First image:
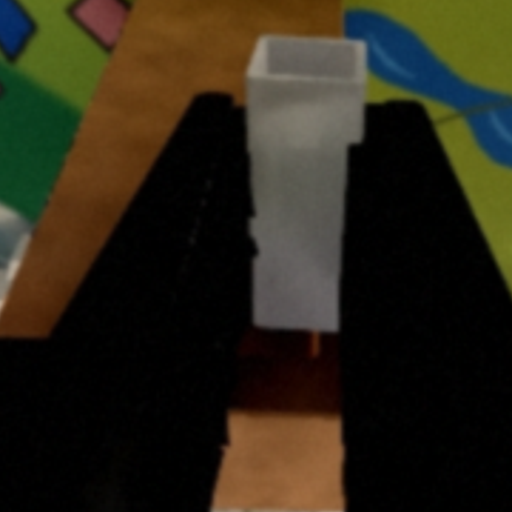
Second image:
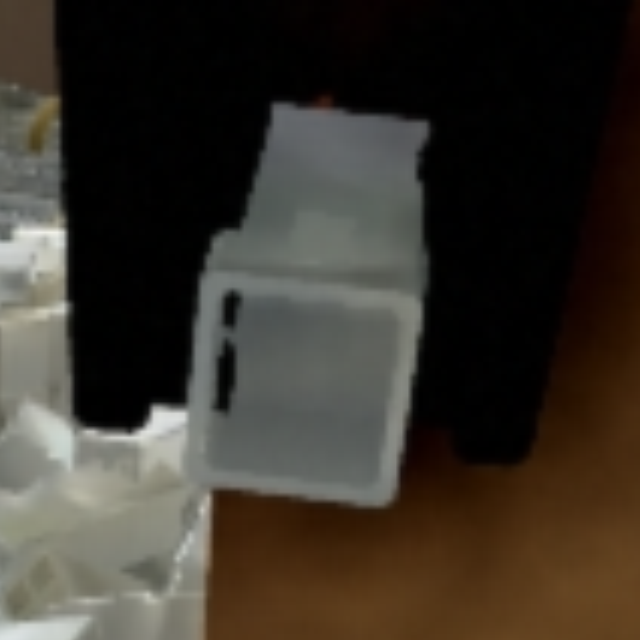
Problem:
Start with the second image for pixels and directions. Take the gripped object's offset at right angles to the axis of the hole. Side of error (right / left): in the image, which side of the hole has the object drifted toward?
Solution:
Left
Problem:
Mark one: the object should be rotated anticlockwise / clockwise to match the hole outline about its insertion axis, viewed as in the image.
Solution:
anticlockwise
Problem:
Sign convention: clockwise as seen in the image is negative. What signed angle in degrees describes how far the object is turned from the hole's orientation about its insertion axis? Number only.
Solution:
-3
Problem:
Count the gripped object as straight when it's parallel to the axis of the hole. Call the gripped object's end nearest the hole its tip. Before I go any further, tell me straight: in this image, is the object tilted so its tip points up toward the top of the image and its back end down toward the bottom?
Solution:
Yes
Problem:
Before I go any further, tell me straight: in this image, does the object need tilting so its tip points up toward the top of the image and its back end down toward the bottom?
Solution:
No
